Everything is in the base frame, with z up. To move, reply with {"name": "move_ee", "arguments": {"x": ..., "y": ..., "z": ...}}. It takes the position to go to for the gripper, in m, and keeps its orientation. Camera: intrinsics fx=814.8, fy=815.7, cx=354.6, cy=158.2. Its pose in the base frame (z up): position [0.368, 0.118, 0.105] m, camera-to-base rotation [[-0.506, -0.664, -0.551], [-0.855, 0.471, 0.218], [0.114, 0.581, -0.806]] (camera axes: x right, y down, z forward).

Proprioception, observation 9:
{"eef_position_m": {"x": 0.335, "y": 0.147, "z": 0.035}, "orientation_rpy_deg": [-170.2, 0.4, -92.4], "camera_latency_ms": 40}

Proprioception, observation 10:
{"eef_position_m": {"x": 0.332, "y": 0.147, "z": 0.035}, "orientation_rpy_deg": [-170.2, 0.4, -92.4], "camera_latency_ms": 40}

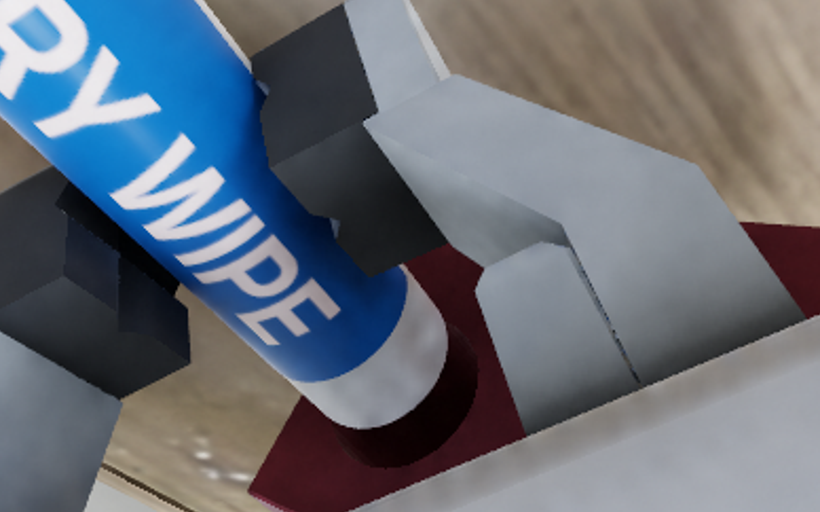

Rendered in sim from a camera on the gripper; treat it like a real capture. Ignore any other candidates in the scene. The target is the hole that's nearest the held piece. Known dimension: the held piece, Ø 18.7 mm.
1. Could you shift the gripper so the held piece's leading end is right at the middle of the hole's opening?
{"name": "move_ee", "arguments": {"x": 0.325, "y": 0.147, "z": 0.035}}
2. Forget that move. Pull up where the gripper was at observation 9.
{"x": 0.335, "y": 0.147, "z": 0.035}
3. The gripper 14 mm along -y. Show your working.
Now at {"x": 0.332, "y": 0.147, "z": 0.035}
Move by {"x": 0.000, "y": -0.014, "z": 0.000}
x: 0.332 + 0.000 = 0.332
y: 0.147 - 0.014 = 0.133
z: 0.035 + 0.000 = 0.035
Answer: {"name": "move_ee", "arguments": {"x": 0.332, "y": 0.133, "z": 0.035}}
